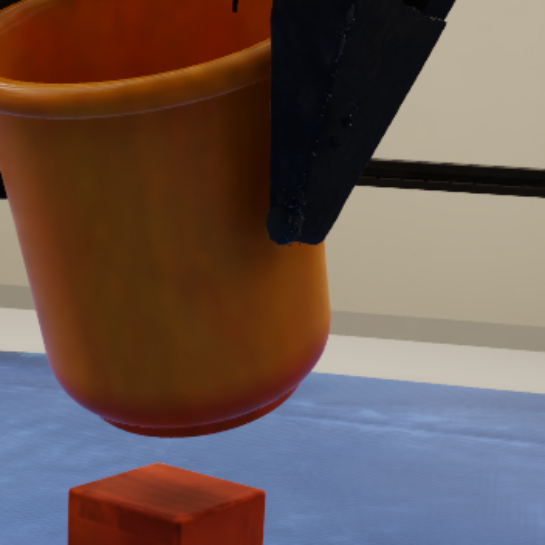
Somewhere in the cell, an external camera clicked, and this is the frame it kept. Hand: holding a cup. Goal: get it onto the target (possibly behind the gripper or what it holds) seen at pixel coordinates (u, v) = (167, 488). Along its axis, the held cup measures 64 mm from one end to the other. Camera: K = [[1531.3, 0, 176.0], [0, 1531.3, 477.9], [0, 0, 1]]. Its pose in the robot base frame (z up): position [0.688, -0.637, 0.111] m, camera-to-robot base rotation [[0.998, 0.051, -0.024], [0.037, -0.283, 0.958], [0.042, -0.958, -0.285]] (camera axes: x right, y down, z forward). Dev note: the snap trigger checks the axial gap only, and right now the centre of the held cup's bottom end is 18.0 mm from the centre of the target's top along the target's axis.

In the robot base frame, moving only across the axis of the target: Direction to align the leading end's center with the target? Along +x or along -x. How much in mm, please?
-x, 4 mm
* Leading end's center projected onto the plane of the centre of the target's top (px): (191, 478)
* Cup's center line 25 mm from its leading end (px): (174, 251)

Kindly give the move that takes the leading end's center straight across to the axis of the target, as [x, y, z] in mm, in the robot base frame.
[-3.9, -6.8, 0.0]

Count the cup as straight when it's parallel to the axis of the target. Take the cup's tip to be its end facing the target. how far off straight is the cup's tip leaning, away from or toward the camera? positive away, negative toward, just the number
+17°

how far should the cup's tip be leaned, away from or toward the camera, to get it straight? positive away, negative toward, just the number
-17°

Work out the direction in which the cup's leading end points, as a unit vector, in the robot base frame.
[0.18, 0.30, -0.94]

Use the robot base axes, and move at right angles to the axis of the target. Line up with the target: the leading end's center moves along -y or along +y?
-y
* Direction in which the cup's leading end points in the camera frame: [0.15, 0.82, 0.55]
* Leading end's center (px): (196, 380)

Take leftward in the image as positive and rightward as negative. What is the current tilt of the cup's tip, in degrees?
-11°

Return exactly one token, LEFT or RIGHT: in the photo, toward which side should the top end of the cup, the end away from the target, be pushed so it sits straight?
RIGHT

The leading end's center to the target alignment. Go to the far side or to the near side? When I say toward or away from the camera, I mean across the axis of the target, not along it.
Near side

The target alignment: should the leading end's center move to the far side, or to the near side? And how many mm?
Near side, 7 mm
